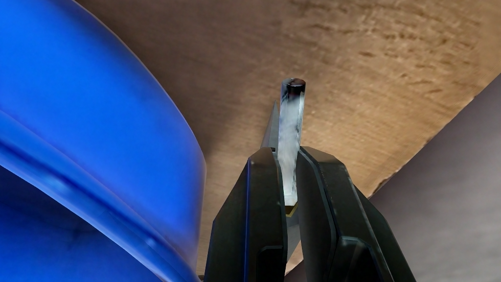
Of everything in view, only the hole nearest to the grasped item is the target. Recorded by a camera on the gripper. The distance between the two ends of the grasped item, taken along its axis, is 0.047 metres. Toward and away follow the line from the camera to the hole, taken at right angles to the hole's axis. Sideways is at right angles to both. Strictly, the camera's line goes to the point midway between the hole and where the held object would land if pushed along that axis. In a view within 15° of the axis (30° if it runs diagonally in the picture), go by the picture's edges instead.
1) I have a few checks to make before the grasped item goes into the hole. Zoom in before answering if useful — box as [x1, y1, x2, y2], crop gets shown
[250, 80, 400, 230]
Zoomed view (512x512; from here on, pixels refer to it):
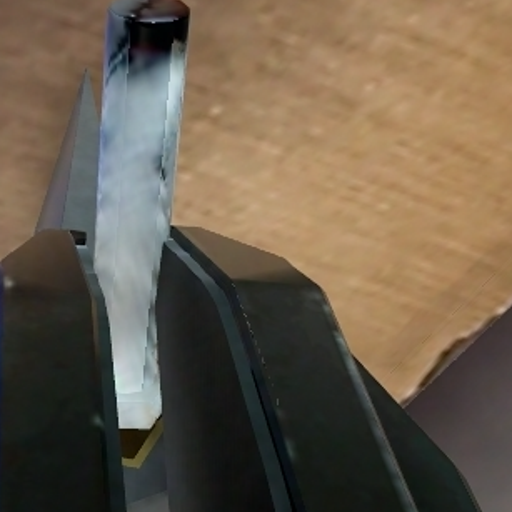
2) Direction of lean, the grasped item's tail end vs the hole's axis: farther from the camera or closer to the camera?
farther
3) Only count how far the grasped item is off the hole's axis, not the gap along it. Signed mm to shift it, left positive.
2.1 mm
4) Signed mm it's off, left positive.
-2.1 mm
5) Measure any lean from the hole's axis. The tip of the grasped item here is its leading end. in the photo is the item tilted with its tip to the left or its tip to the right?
right
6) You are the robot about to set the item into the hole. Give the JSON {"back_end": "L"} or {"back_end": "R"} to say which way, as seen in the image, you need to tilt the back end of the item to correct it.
{"back_end": "R"}
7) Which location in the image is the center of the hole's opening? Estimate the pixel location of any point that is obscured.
[97, 403]
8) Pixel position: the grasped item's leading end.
[120, 399]
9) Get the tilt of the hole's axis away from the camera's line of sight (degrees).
42 degrees
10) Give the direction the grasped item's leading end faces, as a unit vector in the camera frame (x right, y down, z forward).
[0.00, 0.86, 0.52]
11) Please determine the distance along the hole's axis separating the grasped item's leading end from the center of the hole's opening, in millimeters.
1.8 mm
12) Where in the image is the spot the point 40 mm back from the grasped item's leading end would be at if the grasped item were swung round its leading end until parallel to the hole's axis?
[246, 117]
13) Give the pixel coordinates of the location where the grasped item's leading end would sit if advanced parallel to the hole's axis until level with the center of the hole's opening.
[115, 409]
